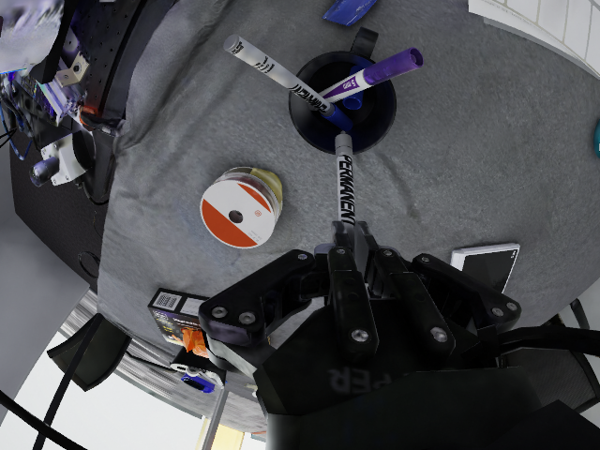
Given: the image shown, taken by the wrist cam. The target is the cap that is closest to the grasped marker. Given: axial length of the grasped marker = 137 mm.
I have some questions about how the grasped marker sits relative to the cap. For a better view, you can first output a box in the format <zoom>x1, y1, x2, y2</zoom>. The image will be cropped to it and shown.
<zoom>280, 50, 410, 180</zoom>
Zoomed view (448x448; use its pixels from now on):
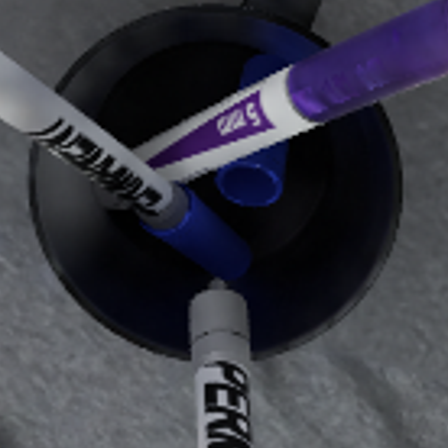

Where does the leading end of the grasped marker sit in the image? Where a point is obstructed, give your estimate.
[216, 280]

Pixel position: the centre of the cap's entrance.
[248, 185]

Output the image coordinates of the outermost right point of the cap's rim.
[276, 191]

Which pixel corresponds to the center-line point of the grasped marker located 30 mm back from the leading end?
[222, 388]

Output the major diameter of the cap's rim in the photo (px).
57 px

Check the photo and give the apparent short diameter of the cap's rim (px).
36 px

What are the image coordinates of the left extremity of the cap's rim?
[220, 179]

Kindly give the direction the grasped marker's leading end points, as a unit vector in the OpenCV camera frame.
[0.04, -0.94, 0.34]

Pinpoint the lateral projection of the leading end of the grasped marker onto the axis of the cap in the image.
[226, 294]

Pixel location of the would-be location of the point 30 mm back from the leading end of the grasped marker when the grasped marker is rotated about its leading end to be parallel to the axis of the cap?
[192, 390]

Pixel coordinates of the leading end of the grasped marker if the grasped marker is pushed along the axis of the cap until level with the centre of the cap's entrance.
[239, 171]

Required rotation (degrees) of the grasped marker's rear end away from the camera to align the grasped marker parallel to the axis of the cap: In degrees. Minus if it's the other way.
4

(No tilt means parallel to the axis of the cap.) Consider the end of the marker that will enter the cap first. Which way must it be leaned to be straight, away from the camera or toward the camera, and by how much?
Toward the camera, 4°

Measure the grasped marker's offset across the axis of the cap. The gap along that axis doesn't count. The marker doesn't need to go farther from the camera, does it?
Yes, it does.

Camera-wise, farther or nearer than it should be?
Nearer

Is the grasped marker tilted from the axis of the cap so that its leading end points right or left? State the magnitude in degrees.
left, 12 deg

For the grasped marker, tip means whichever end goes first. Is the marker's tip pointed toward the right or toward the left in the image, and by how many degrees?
Toward the left, 12°
